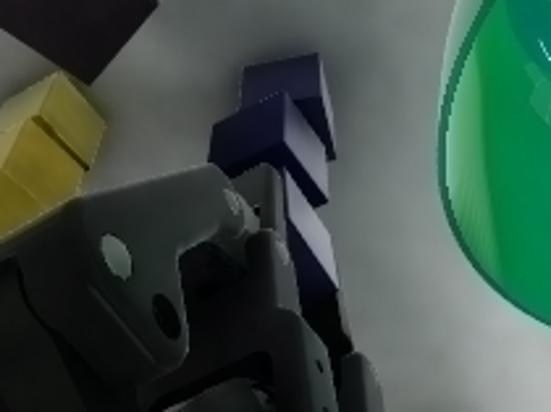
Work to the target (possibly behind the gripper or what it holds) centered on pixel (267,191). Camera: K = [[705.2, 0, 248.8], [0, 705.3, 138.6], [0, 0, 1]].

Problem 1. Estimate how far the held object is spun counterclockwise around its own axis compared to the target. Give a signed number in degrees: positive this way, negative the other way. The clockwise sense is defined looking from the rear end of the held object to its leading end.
-1
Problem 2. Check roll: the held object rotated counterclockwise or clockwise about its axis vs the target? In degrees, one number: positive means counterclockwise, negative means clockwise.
-1
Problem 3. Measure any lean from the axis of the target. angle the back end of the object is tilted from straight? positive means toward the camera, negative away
+11°
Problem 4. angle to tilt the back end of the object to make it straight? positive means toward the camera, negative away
-11°
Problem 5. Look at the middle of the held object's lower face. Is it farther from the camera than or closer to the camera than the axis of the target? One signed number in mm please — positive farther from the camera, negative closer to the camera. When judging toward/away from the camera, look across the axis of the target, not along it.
5
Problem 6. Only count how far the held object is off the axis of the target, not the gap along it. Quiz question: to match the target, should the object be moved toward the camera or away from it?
Toward it
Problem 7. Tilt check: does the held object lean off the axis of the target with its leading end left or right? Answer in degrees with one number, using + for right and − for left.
-2
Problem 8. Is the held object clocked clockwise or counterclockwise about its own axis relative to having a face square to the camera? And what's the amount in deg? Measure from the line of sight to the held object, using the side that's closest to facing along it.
counterclockwise, 29 deg
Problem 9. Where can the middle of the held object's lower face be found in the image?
[266, 221]
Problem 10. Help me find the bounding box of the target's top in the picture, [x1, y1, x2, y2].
[202, 140, 330, 236]
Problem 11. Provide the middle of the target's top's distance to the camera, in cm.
19.6 cm
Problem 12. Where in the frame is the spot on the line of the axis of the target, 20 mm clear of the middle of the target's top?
[265, 243]
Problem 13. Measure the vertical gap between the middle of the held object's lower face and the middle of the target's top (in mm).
7 mm
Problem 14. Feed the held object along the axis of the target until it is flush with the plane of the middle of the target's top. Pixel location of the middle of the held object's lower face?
[267, 203]
